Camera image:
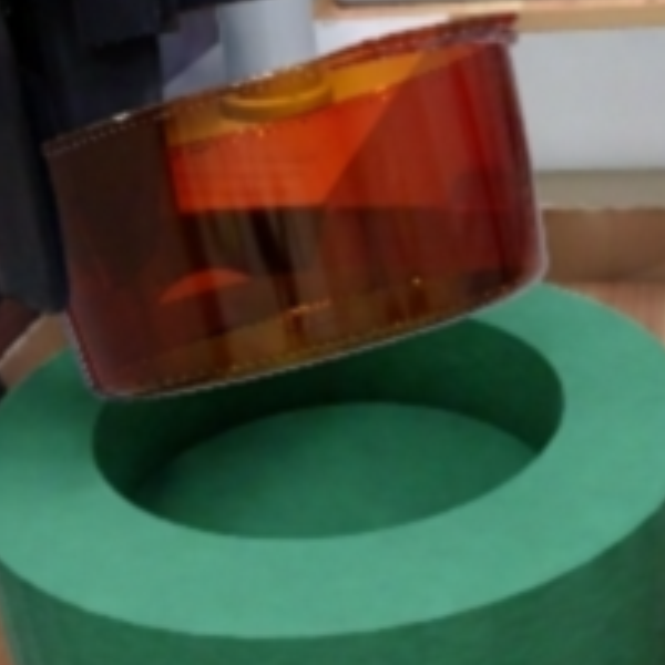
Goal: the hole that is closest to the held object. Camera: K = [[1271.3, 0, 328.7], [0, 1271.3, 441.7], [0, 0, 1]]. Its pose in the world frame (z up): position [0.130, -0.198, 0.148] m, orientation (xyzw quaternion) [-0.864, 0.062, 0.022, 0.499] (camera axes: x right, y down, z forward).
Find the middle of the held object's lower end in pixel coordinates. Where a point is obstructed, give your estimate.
[319, 335]

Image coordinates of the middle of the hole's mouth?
[326, 404]

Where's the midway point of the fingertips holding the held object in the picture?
[62, 279]

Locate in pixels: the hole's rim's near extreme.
[341, 536]

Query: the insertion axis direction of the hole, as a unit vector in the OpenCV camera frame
[0.10, 0.86, 0.50]

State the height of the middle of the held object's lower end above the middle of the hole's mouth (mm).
15

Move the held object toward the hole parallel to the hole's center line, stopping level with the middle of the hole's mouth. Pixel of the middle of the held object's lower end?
[328, 411]

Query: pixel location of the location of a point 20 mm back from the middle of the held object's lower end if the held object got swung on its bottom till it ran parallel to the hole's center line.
[306, 222]

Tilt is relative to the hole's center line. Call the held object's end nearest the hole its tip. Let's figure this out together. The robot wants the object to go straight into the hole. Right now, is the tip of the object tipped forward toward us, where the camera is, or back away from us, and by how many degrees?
Forward toward us, 20 degrees.

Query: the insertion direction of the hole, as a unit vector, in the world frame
[0.00, 0.00, -1.00]

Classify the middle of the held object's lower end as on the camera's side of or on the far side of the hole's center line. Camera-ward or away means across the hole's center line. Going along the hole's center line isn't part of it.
Camera's side

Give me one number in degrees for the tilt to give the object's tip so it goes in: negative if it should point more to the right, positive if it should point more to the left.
+8°

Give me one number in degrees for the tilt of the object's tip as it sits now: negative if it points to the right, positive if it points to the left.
-8°

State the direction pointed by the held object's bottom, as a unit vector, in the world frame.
[0.13, -0.34, -0.93]

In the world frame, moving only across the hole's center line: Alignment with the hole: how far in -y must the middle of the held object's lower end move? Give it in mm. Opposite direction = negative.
-3

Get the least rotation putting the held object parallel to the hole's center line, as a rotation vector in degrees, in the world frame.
[20, 8, 0]
